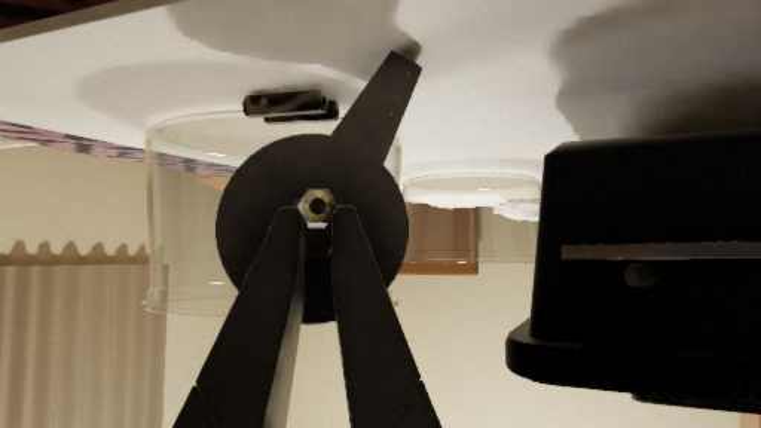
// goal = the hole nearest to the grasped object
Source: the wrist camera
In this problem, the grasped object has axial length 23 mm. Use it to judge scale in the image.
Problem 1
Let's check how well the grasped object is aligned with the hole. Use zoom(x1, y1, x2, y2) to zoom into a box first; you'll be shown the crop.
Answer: zoom(250, 120, 400, 270)
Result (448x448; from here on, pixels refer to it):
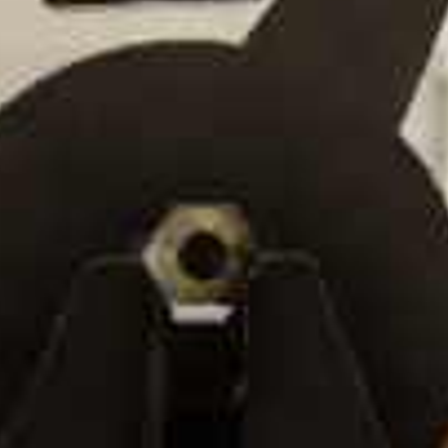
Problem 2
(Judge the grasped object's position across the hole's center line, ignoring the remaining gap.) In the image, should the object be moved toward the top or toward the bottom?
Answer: Bottom
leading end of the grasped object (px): x=198, y=280
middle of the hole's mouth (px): x=191, y=321
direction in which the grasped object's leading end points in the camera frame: [-0.12, 0.06, 0.99]
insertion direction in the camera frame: [-0.11, 0.07, 0.99]
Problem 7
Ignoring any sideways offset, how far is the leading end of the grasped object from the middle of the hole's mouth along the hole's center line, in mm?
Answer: Can't tell exactly when looking along the axis: probably 0 to 9 mm. A look from the side would help.
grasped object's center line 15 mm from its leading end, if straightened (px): x=200, y=262
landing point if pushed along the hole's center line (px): x=198, y=284
